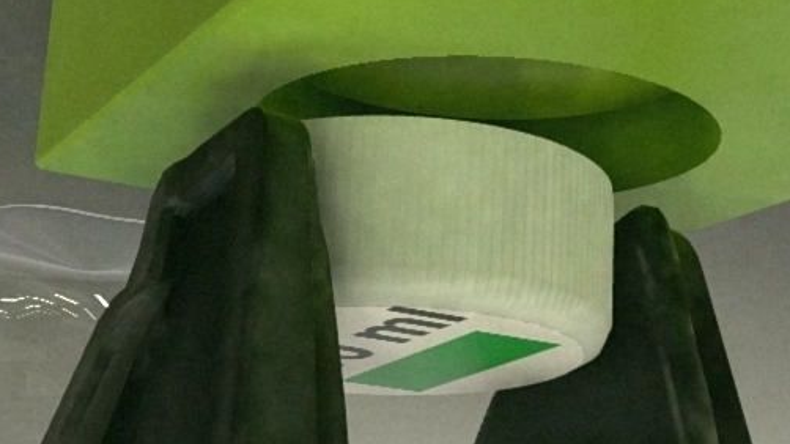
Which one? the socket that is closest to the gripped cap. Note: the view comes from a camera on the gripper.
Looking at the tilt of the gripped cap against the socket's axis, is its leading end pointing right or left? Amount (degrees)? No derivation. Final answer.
1 degree left
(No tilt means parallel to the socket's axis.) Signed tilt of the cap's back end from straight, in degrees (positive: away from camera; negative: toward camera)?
-3°
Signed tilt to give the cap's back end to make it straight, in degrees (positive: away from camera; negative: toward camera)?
+3°
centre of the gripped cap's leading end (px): (394, 194)
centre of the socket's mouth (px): (484, 138)
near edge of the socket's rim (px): (495, 56)
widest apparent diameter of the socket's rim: 469 px
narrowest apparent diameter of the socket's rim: 144 px
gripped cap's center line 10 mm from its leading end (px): (391, 324)
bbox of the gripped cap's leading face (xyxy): [175, 115, 612, 255]
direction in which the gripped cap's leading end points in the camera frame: [0.01, -0.94, 0.33]
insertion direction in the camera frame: [0.04, -0.96, 0.28]
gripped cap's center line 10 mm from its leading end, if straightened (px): (388, 325)
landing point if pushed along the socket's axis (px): (397, 134)
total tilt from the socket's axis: 3 degrees
